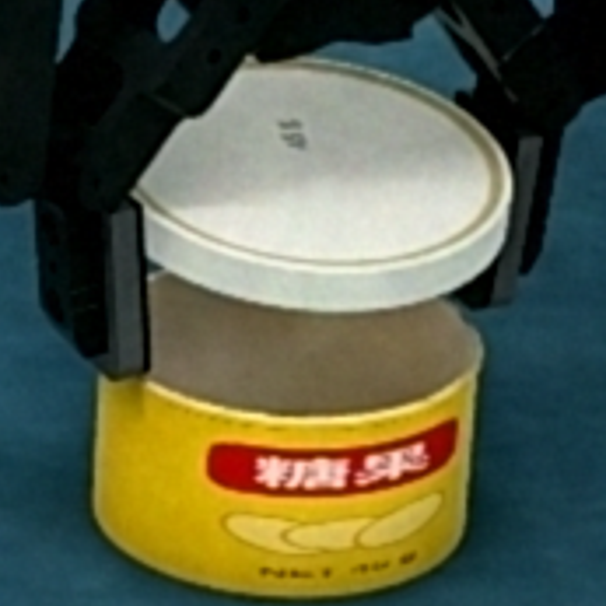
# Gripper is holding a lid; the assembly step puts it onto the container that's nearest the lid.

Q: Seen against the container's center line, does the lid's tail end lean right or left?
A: Right
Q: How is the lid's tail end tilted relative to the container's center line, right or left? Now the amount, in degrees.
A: 3 deg right
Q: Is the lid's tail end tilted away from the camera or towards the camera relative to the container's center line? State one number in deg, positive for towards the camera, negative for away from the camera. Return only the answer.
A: +7
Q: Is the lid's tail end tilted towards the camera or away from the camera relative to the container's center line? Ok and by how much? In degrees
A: 7 deg towards
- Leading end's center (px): (303, 201)
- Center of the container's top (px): (290, 335)
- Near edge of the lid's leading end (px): (295, 309)
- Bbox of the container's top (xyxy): [97, 253, 482, 421]
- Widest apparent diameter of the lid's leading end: 408 px
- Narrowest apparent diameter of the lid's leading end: 210 px
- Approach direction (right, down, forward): [-0.09, 0.88, 0.46]
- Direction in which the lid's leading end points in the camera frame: [-0.14, 0.82, 0.56]
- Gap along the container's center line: 27.9 mm
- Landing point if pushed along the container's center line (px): (294, 337)
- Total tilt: 7 deg
